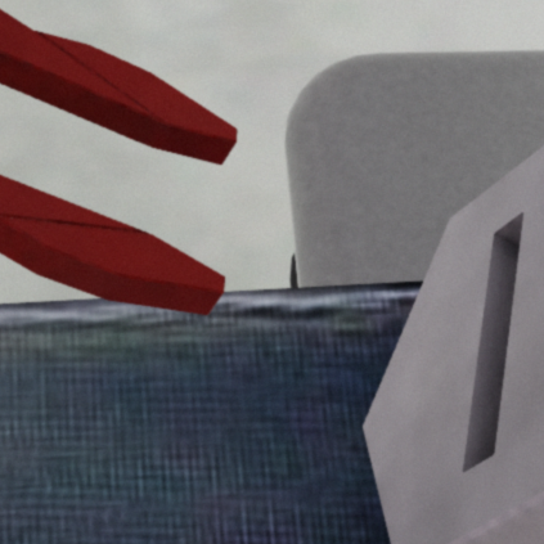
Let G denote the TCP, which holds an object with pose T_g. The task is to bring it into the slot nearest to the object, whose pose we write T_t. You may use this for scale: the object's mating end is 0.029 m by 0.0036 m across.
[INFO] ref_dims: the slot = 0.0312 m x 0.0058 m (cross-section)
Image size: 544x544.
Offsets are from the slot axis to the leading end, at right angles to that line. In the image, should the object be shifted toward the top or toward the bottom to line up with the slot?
Toward the top
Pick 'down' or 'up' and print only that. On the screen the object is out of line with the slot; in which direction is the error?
down
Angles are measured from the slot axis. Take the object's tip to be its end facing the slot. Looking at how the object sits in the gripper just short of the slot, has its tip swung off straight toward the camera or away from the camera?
Its tip has swung 2° toward the camera.
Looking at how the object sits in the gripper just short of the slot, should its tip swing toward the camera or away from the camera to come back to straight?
Its tip should swing 2° away from the camera.
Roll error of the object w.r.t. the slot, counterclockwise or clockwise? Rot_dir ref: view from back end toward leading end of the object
Counterclockwise
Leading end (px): [223, 218]
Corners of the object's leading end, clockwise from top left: [238, 125], [224, 295], [207, 320], [223, 149]
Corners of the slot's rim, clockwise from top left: [493, 233], [523, 210], [494, 454], [462, 473]
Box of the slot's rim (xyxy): [462, 210, 523, 473]
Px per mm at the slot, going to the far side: 4.1
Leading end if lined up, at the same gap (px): [226, 210]
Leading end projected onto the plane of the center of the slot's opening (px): [492, 345]
